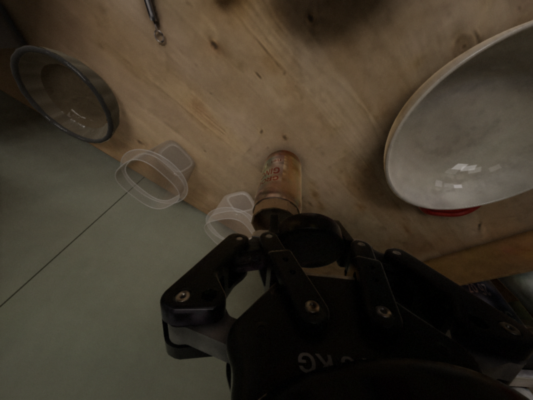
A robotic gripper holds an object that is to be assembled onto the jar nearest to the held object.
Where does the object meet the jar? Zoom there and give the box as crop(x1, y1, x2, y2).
crop(210, 100, 440, 330)
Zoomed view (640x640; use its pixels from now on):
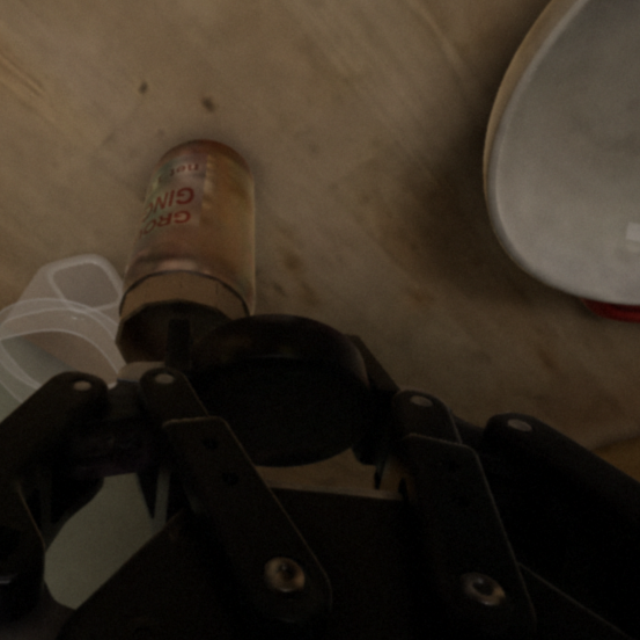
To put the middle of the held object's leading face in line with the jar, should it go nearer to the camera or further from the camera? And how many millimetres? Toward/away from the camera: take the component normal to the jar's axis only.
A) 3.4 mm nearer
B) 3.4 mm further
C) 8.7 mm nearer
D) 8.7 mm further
D
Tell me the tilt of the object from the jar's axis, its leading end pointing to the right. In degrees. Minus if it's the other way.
-1
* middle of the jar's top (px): (181, 346)
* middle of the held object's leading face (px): (272, 374)
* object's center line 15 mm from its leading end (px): (275, 421)
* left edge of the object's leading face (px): (185, 370)
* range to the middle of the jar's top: 16.4 cm
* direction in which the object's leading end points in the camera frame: [0.11, -0.66, 0.75]
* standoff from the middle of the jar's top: 15.9 mm
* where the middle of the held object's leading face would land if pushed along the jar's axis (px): (269, 331)
